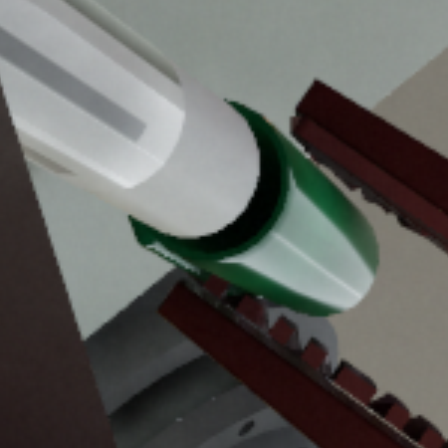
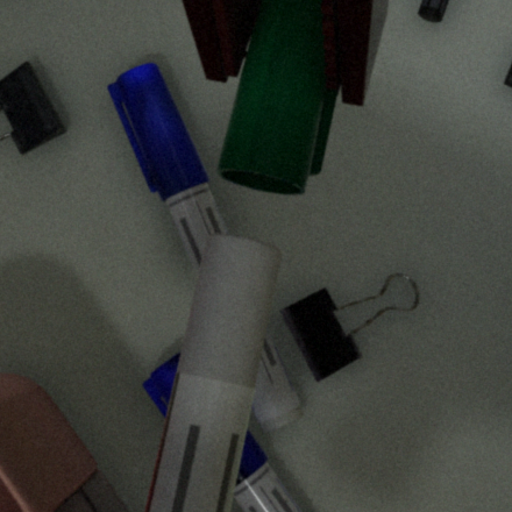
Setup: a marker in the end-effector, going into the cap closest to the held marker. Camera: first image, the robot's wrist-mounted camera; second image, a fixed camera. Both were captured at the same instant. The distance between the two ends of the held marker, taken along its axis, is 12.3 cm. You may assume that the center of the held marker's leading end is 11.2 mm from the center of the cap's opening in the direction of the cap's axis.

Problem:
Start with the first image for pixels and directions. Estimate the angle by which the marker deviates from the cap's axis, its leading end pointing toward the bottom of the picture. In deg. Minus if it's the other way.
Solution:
-1
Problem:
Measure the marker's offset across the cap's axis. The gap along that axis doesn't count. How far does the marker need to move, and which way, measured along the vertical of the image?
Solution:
1 mm toward the top
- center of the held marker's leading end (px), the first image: (191, 166)
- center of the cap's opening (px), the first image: (209, 178)
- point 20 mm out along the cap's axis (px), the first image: (145, 133)
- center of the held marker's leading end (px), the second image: (245, 241)
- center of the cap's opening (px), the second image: (260, 182)
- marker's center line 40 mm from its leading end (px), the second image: (194, 478)
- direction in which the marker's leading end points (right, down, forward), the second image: [0.21, -0.95, 0.24]
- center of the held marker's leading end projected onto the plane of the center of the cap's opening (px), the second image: (259, 179)
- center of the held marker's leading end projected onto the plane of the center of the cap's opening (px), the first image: (225, 190)
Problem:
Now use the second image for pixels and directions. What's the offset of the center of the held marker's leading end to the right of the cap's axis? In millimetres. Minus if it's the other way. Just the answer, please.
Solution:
0
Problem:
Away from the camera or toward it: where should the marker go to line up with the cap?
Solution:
Away from it
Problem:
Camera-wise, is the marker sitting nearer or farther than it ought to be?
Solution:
nearer
